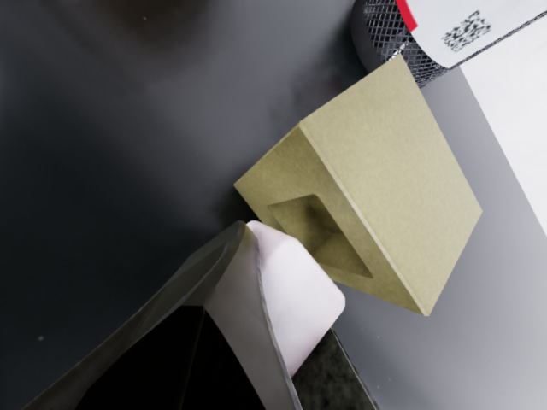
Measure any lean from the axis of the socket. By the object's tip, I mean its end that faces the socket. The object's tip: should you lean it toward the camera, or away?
away

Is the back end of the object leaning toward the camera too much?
No
